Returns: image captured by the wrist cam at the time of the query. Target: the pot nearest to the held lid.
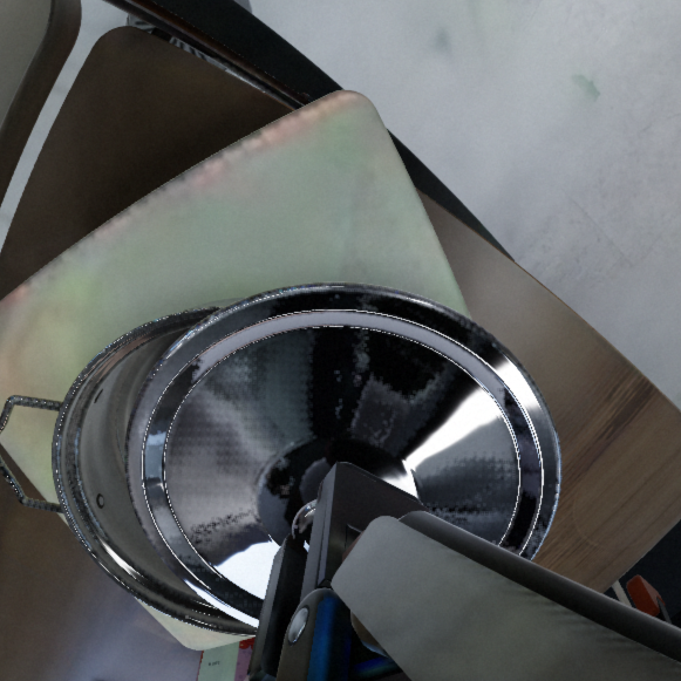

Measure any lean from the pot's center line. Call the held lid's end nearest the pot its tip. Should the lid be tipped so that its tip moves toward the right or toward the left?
Its tip should move toward the left.
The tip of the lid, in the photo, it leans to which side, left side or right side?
right
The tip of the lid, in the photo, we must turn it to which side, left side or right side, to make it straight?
left
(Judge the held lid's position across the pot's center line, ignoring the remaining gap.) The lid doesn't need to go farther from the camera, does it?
Yes, it does.
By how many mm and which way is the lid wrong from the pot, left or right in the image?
21.5 mm right
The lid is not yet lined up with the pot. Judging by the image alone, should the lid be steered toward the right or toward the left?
Toward the left
